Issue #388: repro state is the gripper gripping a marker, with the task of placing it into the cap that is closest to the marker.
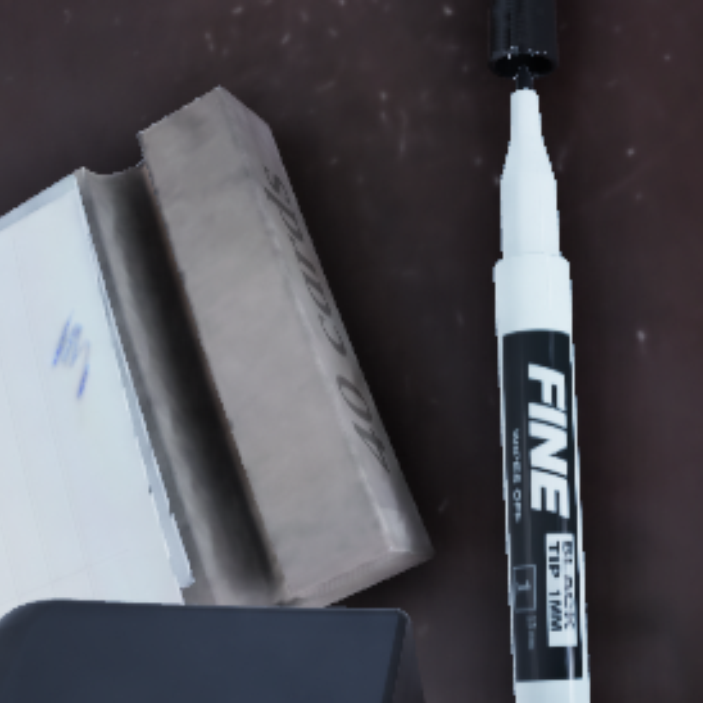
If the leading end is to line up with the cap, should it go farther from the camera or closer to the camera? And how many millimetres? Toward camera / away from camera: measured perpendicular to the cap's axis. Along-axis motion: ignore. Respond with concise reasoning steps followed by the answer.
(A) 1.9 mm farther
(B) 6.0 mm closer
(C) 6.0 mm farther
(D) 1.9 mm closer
Leading end at (523, 65), cap at (523, 66)
Gap along the axis ≈ 0.6 mm
Pushed straight in, it lands at (523, 61)
Its miss has a component of 5.0 px closer to the camera
Scale that way ≈ 2.64 px/mm
Offset = 5.0 / 2.64 = 1.9 mm
So: A
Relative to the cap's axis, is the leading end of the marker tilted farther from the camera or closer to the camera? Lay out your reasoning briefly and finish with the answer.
If it were straight, the marker would be seen about 65° from end-on
It's seen about 61° from end-on
Its tail end leans 65 - 61 = 4° closer to the camera, so its leading end points farther from the camera
So: farther
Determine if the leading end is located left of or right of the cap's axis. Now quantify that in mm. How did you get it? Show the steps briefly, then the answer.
Leading end at (523, 65), cap at (523, 66)
Gap along the axis ≈ 0.6 mm
Pushed straight in, it lands at (523, 61)
Its miss has a component of 0.2 px right
Scale that way ≈ 6.34 px/mm
Offset = 0.2 / 6.34 = 0.0 mm
So: 0.0 mm
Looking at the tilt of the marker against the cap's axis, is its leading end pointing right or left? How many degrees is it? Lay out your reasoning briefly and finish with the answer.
Leading end at (523, 65)
50 mm back along its center line: (537, 376)
If it were straight, that would be at (528, 381)
The difference has a component of 8.6 px right
At about 6.98 px/mm, that's 8.6 / 6.98 = 1.2 mm
Its tail end leans asin(1.2 / 50) = 1° that way, so its leading end points left
So: 1° left
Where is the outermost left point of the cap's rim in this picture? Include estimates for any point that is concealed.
(494, 67)
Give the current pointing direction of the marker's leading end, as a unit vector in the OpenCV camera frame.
[-0.05, -0.93, 0.35]
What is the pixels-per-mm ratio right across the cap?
6.3
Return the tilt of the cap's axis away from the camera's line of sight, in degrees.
65
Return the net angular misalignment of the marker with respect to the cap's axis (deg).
4
